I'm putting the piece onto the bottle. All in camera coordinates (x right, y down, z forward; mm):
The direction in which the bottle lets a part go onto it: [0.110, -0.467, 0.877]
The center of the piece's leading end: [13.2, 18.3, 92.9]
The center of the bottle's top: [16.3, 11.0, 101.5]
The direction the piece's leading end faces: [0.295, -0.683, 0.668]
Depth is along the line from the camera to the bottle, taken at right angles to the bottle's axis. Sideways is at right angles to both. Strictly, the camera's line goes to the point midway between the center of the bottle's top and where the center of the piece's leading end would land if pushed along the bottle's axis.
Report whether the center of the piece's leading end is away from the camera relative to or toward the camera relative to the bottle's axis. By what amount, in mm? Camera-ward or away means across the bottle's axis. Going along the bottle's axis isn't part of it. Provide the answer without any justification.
2.2 mm away
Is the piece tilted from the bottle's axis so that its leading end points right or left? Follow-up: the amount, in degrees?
13° right
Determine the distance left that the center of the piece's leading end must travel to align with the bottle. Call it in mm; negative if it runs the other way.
-2.1
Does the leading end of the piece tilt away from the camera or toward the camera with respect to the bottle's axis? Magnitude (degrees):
16° toward
